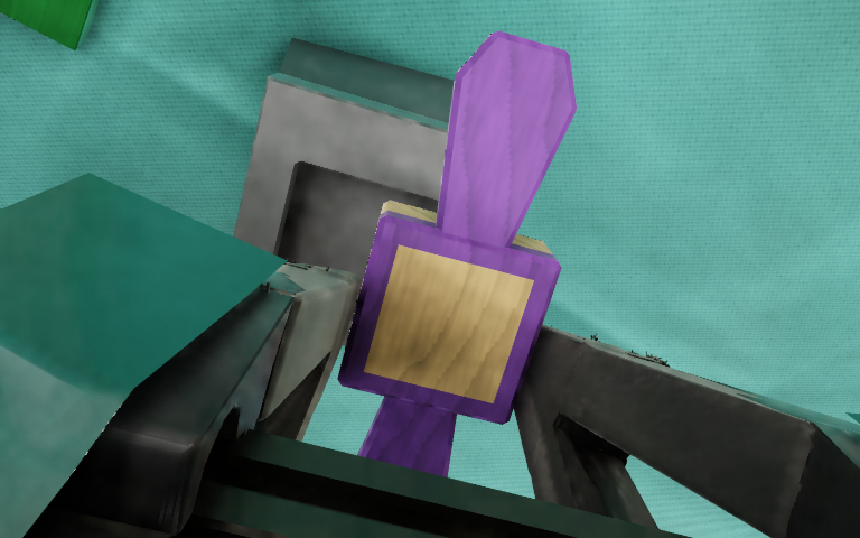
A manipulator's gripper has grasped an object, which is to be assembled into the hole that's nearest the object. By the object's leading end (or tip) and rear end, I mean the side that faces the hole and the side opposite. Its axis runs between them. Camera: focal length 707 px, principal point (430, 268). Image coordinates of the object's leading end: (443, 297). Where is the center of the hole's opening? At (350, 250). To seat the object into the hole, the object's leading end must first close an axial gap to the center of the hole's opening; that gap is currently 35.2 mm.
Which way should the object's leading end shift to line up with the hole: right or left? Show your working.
Leading end at (443, 297), hole at (350, 250)
Gap along the axis ≈ 35.2 mm
Pushed straight in, it lands at (438, 243)
Its miss has a component of 86.8 px right
Scale that way ≈ 4.2 px/mm
Offset = 86.8 / 4.2 = 20.7 mm
Answer: left
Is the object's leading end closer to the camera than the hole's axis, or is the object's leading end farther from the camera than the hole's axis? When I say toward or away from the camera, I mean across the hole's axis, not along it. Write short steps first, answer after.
Leading end at (443, 297), hole at (350, 250)
Gap along the axis ≈ 35.2 mm
Pushed straight in, it lands at (438, 243)
Its miss has a component of 16.4 px closer to the camera
Scale that way ≈ 4.01 px/mm
Offset = 16.4 / 4.01 = 4.1 mm
Answer: closer
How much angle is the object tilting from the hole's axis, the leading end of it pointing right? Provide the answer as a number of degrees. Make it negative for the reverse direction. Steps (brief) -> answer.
Leading end at (443, 297)
10 mm back along its center line: (446, 315)
If it were straight, that would be at (445, 317)
The difference has a component of 0.1 px right
At about 5.62 px/mm, that's 0.1 / 5.62 = 0.0 mm
Its rear end leans asin(0.0 / 10) = 0° that way
Answer: 0
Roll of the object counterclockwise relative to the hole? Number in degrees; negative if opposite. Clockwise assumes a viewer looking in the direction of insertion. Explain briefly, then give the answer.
Across its leading end, its midline runs from (363, 276) to (522, 317)
Matched to the hole, that would run from (363, 275) to (521, 318)
So it's rolled about 1° counterclockwise
Answer: +1
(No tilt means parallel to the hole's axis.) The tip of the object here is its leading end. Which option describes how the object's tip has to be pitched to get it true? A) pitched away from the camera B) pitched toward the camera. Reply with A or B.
B
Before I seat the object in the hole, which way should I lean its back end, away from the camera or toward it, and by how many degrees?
Away from the camera, by 3 degrees.
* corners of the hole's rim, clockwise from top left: (295, 159), (442, 201), (401, 334), (262, 297)
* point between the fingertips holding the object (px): (445, 299)
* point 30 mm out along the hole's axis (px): (337, 295)
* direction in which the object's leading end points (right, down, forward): [-0.02, -0.28, 0.96]
